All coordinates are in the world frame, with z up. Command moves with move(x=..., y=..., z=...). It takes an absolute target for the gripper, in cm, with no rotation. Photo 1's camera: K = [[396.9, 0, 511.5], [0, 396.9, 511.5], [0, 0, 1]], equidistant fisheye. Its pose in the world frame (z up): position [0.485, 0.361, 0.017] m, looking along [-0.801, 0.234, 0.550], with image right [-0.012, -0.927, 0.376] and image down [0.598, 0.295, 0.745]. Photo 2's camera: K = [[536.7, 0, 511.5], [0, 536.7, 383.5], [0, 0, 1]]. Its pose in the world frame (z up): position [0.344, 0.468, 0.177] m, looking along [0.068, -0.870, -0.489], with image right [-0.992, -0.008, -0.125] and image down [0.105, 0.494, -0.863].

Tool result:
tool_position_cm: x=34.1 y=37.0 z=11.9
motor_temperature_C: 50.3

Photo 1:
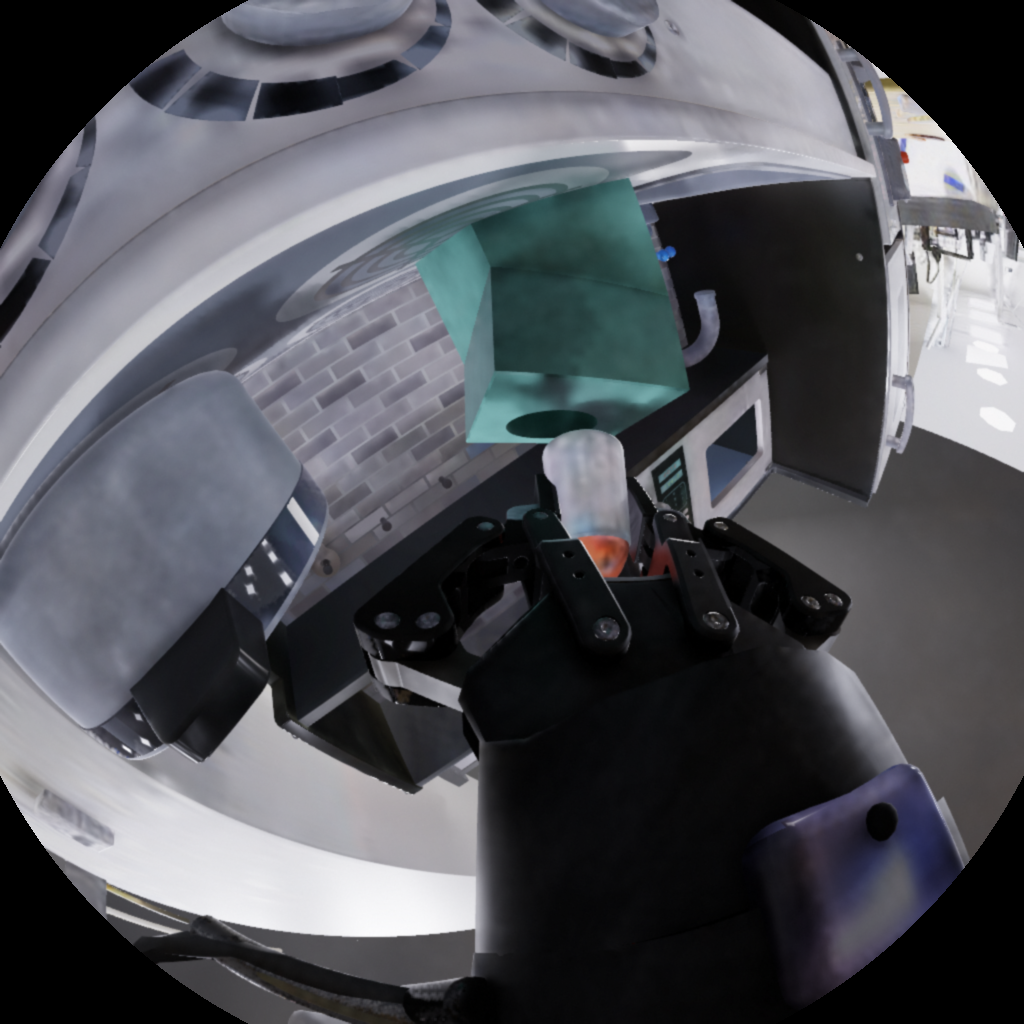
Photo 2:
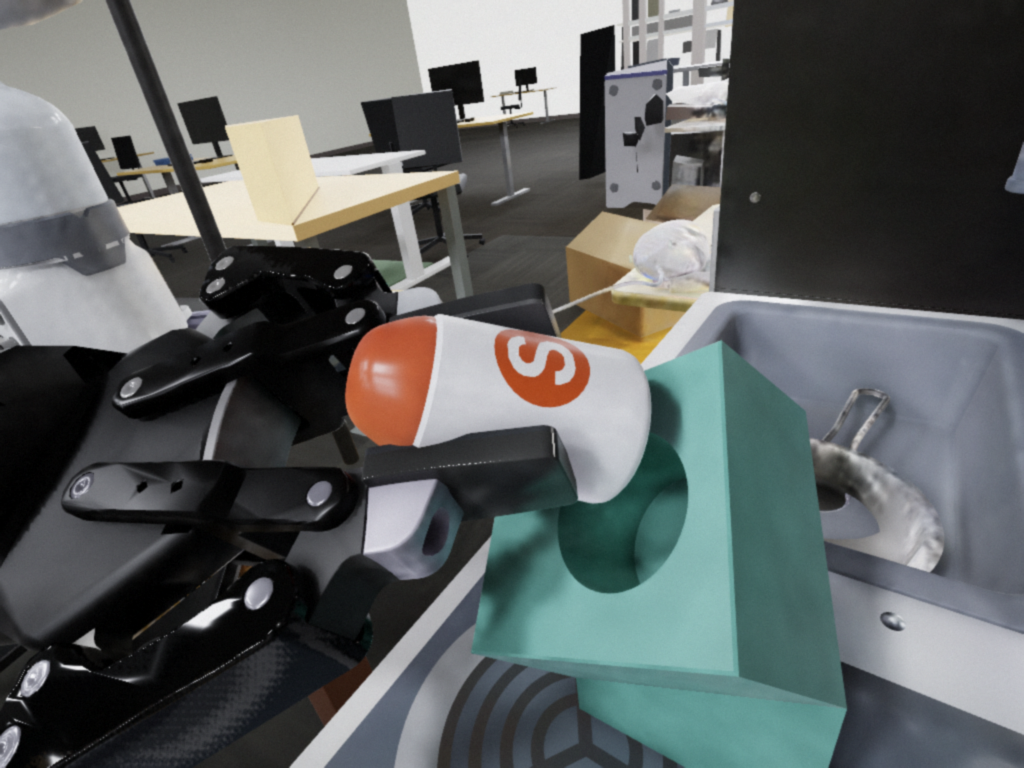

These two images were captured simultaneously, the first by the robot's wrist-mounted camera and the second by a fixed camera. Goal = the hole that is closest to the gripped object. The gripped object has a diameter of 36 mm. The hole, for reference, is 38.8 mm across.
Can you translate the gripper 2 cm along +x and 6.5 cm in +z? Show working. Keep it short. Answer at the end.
Now at x=34.1 y=37.0 z=11.9
Move by x=2.0 y=0.0 z=6.5
x: 34.1 + 2.0 = 36.1
y: 37.0 + 0.0 = 37.0
z: 11.9 + 6.5 = 18.4
So: move(x=36.1, y=37.0, z=18.4)
